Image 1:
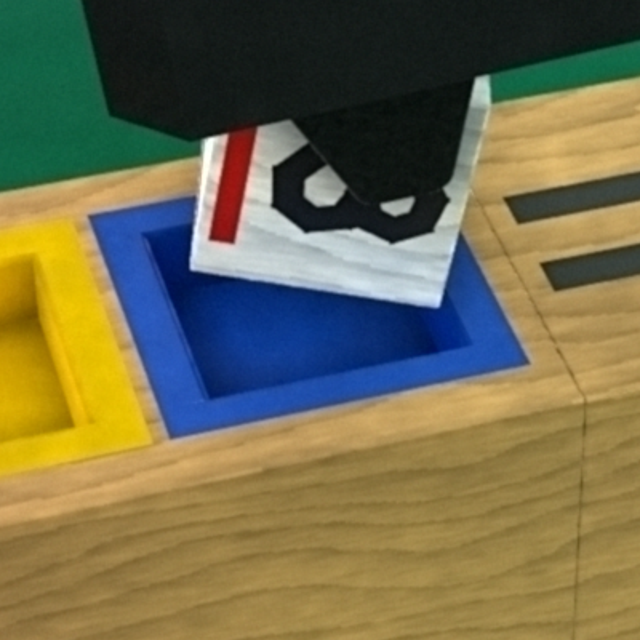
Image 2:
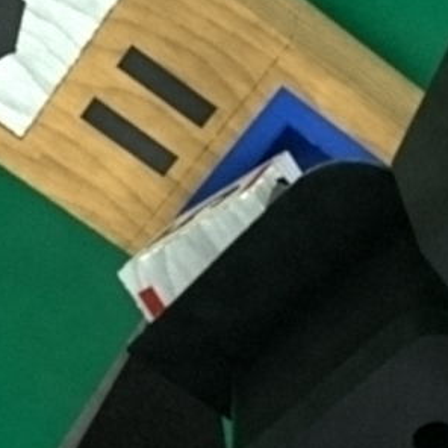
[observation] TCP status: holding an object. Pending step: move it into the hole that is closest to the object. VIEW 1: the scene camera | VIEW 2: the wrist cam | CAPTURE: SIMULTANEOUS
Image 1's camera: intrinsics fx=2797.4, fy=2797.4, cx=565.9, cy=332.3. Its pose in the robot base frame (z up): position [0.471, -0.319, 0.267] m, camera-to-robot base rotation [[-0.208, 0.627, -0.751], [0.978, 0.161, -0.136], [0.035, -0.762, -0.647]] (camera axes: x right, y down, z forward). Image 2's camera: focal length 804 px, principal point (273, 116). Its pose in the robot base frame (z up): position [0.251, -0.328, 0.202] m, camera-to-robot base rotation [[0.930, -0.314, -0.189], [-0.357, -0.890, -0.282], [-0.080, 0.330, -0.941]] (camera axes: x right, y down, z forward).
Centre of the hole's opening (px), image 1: (303, 287)
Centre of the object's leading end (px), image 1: (318, 216)
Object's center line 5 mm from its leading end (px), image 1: (325, 183)
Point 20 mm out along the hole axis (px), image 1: (298, 157)
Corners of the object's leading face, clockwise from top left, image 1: (203, 127), (436, 165), (438, 310), (189, 271)
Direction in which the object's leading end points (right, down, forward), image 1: [-0.23, 0.76, 0.60]
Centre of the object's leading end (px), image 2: (267, 246)
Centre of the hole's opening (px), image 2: (301, 223)
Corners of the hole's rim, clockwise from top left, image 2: (287, 123), (409, 214), (314, 315), (196, 233)
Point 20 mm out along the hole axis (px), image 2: (296, 271)
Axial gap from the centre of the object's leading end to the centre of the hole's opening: 5.7 mm
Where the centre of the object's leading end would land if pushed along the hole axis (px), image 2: (270, 233)
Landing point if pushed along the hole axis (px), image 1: (319, 252)

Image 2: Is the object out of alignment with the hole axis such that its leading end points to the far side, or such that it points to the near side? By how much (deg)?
7° to the far side

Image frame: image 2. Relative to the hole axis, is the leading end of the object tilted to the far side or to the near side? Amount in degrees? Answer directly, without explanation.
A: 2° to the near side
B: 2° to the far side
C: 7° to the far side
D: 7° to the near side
C

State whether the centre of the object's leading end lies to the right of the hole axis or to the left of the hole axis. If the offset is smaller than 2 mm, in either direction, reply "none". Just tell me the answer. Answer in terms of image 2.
Left

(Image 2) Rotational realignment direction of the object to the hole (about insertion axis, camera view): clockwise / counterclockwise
counterclockwise

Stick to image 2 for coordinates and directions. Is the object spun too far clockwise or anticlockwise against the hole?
clockwise

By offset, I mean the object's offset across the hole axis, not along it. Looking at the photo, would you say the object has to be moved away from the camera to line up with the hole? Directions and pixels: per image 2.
No

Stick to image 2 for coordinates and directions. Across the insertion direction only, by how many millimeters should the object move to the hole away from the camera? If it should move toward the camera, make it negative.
-3.4 mm

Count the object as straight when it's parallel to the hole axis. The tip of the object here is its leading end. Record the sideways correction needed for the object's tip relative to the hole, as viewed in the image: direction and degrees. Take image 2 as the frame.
Left, 9°

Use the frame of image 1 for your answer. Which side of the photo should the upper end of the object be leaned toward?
The left.

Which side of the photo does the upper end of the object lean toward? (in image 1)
The right.
